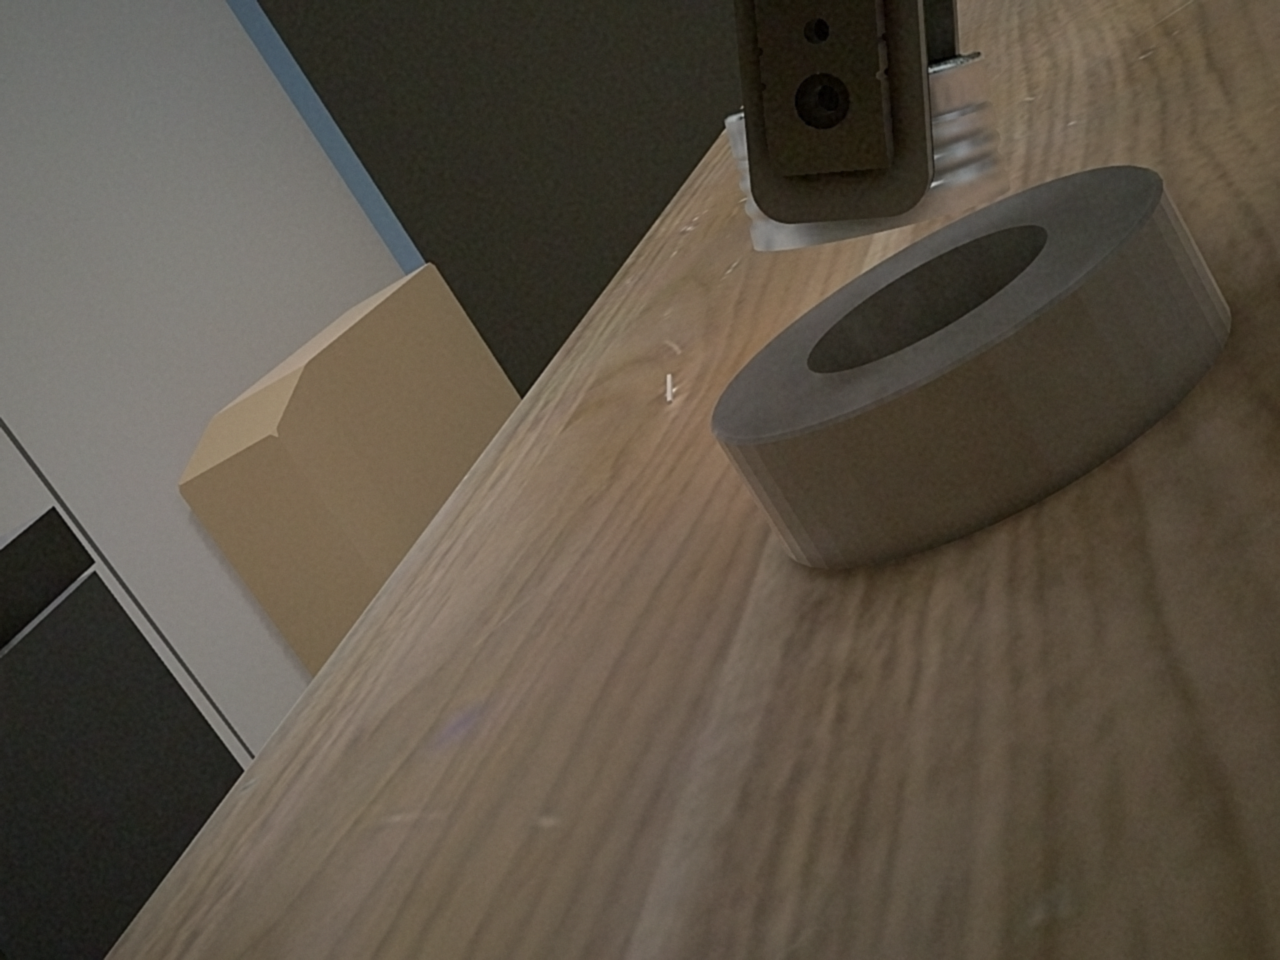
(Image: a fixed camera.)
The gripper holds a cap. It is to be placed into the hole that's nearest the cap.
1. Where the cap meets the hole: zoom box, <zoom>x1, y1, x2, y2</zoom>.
<zoom>560, 0, 1130, 570</zoom>
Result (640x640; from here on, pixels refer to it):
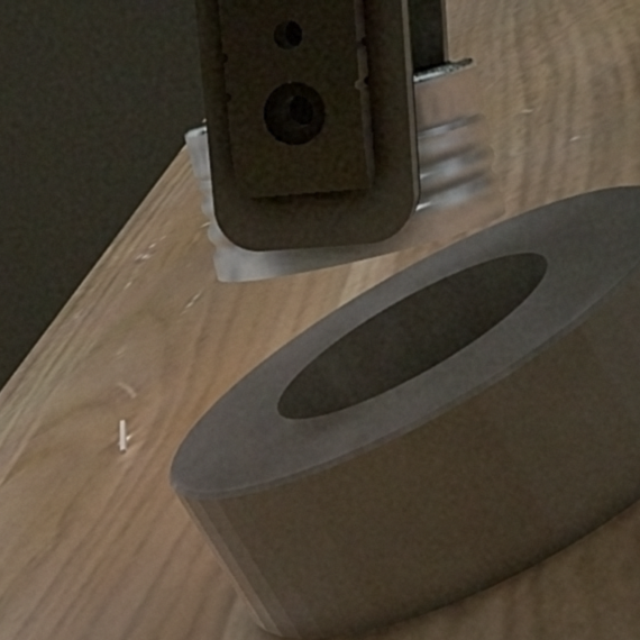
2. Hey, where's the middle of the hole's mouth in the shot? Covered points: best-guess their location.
x=409, y=334
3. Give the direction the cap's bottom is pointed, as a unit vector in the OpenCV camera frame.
[0.24, 0.95, 0.21]
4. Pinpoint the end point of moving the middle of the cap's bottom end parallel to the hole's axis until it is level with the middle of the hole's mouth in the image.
x=410, y=334
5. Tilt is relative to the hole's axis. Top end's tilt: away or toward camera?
away
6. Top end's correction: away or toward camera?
toward
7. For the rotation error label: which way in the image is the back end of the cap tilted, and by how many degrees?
Right, 17°
